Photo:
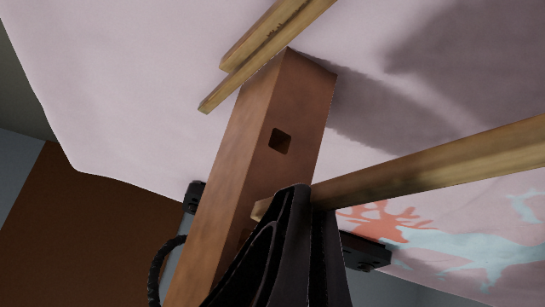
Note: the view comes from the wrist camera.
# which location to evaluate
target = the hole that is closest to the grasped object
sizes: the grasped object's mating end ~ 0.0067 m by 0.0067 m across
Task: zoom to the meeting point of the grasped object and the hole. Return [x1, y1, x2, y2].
[180, 160, 310, 290]
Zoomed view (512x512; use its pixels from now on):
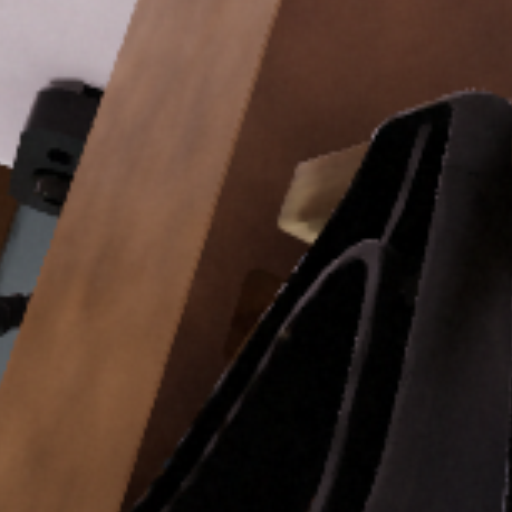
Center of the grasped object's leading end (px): (313, 209)
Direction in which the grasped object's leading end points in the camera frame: [-0.50, 0.24, 0.83]
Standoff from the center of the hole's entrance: 0.83 cm
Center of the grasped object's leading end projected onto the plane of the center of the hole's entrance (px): (271, 222)
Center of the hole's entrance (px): (276, 329)
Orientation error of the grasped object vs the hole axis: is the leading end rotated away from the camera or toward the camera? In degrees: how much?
0°
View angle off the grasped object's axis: 29°
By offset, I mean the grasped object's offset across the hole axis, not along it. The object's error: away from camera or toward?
Away from the camera.
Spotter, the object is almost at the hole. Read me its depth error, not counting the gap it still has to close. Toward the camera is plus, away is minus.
-1.9 mm
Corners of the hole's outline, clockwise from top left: (248, 263), (331, 299), (305, 394), (219, 360)
